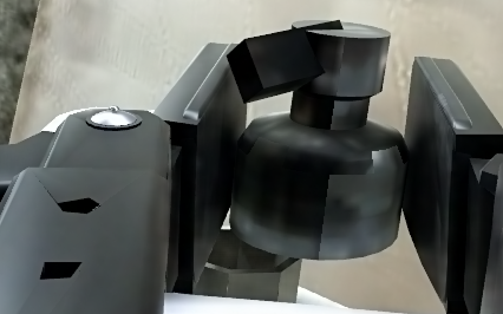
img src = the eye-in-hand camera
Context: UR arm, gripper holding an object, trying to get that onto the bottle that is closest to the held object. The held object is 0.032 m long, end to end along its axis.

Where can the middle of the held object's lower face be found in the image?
[313, 228]
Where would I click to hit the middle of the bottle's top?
[236, 247]
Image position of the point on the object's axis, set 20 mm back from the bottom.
[331, 99]
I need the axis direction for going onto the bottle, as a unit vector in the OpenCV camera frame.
[-0.13, 0.97, 0.20]
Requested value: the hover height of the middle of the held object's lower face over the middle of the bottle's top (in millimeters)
5
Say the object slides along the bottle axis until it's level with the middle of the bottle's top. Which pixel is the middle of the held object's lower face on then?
[309, 257]
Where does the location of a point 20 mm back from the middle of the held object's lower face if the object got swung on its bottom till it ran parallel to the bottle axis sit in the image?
[332, 98]
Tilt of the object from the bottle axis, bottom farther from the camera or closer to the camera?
Farther
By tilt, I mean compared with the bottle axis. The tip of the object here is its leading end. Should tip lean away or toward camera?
toward
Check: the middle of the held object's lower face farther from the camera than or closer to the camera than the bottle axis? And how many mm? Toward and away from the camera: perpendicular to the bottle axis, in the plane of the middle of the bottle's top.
0 mm
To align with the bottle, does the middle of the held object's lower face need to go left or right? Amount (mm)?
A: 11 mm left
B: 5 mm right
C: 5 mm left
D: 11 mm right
A
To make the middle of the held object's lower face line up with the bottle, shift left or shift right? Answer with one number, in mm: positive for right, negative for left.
-11
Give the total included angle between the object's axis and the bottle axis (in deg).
2.4
